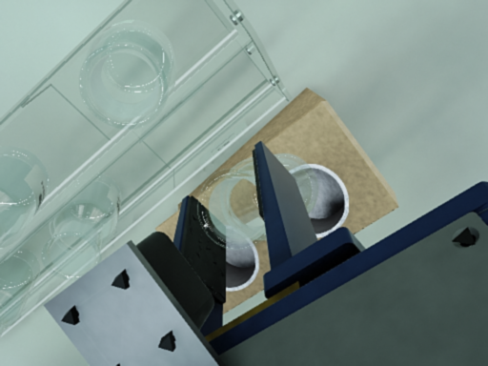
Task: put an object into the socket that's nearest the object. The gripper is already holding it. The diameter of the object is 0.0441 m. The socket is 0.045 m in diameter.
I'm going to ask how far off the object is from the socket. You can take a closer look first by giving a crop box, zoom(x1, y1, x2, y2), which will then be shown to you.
zoom(200, 90, 400, 290)
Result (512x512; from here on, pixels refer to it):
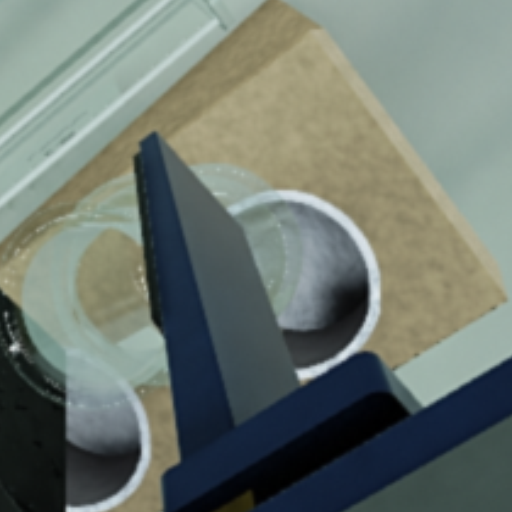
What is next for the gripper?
Swing the object's rear end 4° right and 6° toward the bottom of the picture, pivoting on its leading end. Shift the object 14.6 mm right and 11.4 mm toward the bottom of the picture. Then guide it straight in.
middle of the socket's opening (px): [282, 286]
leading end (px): [216, 252]
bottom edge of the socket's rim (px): [279, 370]
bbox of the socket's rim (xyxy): [197, 200, 369, 370]
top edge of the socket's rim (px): [285, 200]
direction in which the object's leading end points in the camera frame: [0.34, -0.09, 0.94]
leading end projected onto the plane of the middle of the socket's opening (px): [227, 240]
